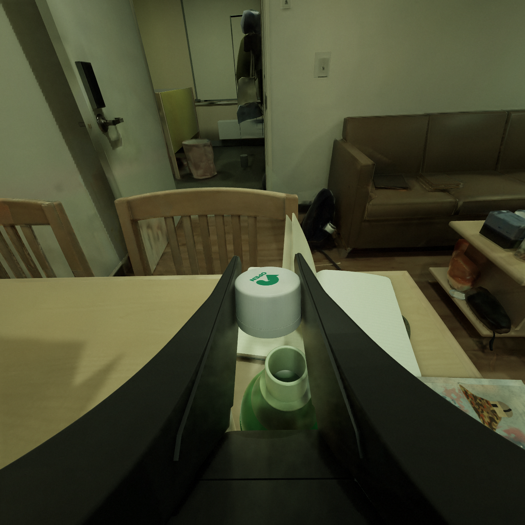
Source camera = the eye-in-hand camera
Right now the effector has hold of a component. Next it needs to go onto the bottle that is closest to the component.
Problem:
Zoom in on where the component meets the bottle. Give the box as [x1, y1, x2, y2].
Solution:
[190, 270, 340, 420]
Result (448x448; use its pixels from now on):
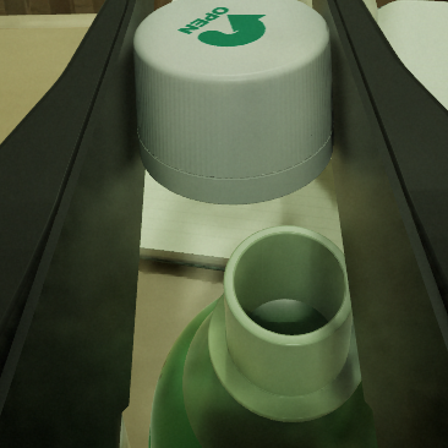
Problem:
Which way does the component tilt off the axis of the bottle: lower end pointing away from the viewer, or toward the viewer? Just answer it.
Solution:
toward
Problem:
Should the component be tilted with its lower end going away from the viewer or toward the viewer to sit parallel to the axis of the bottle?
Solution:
away
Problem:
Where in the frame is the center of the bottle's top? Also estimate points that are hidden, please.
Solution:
(289, 280)
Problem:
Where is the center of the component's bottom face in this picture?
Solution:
(236, 141)
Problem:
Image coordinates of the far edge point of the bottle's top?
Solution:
(287, 223)
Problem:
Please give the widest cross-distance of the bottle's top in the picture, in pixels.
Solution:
134 px
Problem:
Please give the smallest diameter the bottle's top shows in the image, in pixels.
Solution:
120 px
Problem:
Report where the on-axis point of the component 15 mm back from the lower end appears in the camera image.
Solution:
(232, 60)
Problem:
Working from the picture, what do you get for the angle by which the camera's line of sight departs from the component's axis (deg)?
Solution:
55°
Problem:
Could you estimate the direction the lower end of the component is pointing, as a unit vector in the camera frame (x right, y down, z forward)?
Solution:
[0.05, 0.92, 0.39]
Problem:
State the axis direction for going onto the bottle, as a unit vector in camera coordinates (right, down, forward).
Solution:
[0.04, 0.80, 0.59]
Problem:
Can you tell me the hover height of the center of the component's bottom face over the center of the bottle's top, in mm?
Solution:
39 mm
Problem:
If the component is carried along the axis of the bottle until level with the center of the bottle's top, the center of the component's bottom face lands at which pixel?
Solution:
(241, 280)
